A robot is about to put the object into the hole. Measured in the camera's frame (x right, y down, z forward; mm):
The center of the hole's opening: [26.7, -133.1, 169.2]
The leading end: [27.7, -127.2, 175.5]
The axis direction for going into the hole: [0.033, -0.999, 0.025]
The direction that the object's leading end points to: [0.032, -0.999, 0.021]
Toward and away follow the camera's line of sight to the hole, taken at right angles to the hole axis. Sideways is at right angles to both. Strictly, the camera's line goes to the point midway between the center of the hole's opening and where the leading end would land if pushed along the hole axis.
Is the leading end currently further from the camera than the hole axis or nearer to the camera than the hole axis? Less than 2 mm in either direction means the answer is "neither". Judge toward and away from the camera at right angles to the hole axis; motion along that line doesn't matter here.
Further

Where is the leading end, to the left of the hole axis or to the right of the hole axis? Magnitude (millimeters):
Right, 0.3 mm

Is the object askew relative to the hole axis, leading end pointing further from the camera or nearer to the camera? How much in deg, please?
0°
